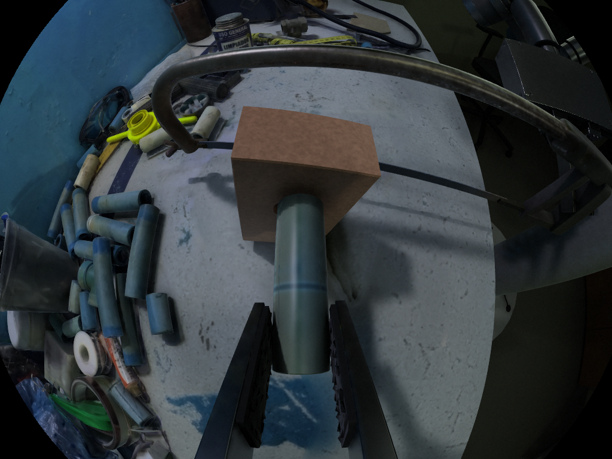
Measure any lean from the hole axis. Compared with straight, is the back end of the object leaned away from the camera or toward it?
Toward the camera
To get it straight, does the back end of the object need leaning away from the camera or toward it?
Away from the camera
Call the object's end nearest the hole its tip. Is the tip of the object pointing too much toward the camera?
No
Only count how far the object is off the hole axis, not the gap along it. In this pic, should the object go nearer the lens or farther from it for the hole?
Farther
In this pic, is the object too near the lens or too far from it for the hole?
Too near
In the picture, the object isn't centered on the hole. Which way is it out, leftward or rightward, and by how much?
Rightward, 4 mm
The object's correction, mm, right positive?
-4 mm
